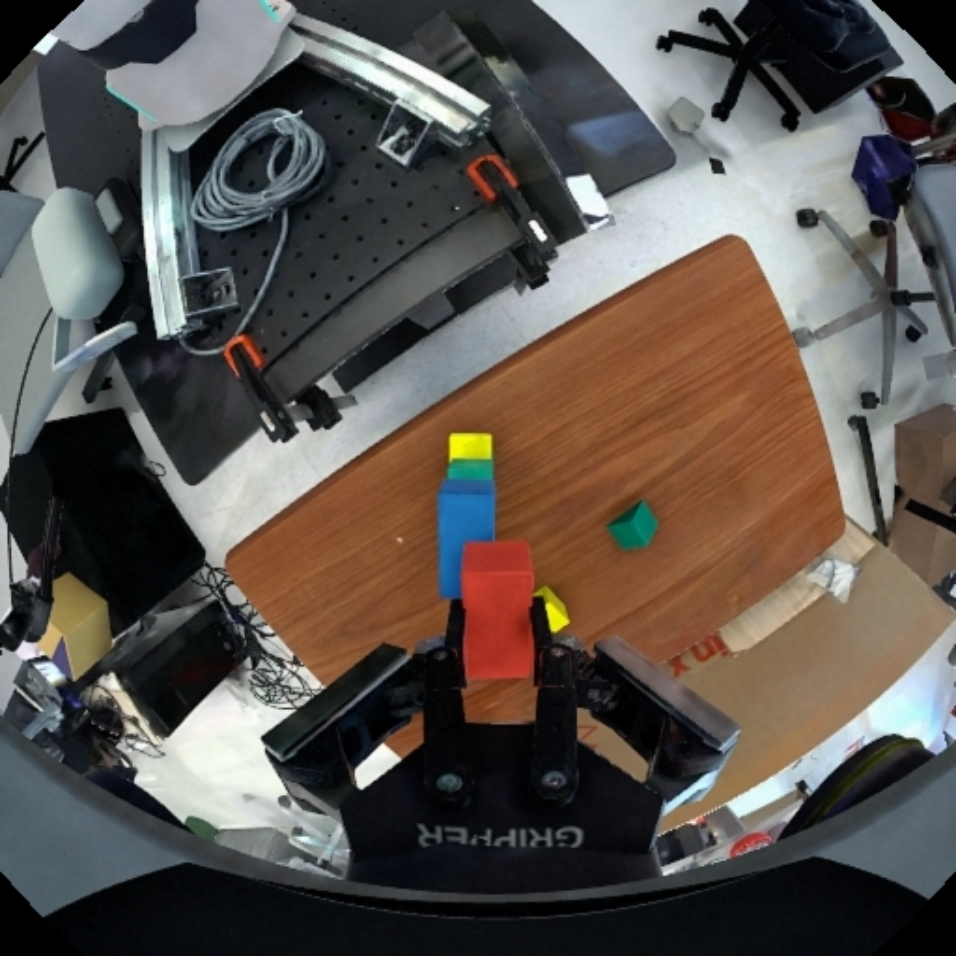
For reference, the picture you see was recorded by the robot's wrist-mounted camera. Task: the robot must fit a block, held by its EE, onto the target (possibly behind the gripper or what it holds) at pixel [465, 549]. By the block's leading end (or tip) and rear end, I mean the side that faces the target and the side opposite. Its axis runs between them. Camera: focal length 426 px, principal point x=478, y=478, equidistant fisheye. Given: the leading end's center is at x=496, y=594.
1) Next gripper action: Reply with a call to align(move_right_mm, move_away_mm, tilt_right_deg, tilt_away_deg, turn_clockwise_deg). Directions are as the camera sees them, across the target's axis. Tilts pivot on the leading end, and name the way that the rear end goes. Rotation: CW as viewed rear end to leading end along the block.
align(-16.6, -15.5, 0, -3, 3)
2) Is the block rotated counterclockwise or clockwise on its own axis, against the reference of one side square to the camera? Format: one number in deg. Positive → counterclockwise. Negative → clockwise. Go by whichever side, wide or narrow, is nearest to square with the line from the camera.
0
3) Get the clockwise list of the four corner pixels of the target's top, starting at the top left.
x=437, y=492, x=495, y=494, x=492, y=600, x=439, y=598
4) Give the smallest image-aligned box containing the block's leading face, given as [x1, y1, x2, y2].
[464, 539, 528, 640]
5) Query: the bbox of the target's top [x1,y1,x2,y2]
[437, 492, 495, 600]
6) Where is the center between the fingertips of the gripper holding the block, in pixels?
x=497, y=614
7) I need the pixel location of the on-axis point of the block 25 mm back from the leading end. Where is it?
x=497, y=625
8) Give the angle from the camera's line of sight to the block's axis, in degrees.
34°
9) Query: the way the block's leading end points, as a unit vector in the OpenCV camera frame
[0.03, -0.32, 0.95]
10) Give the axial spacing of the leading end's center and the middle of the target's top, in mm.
17.7 mm
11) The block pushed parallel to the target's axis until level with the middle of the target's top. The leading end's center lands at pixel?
x=496, y=577
